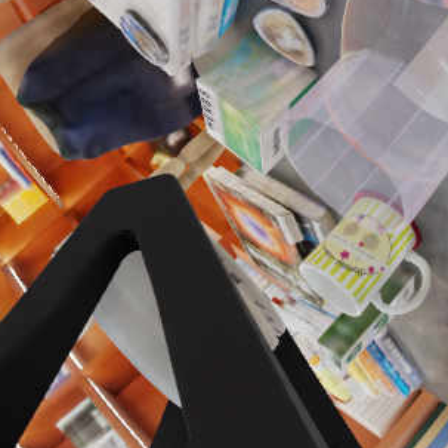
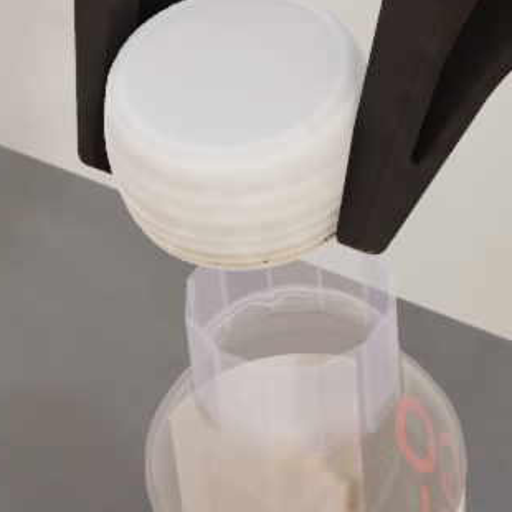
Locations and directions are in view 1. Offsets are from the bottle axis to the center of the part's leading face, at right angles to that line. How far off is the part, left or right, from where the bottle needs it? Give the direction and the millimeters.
6.1 mm left

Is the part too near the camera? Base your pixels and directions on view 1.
No

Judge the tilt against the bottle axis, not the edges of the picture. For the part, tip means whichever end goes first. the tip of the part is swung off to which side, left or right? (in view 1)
right
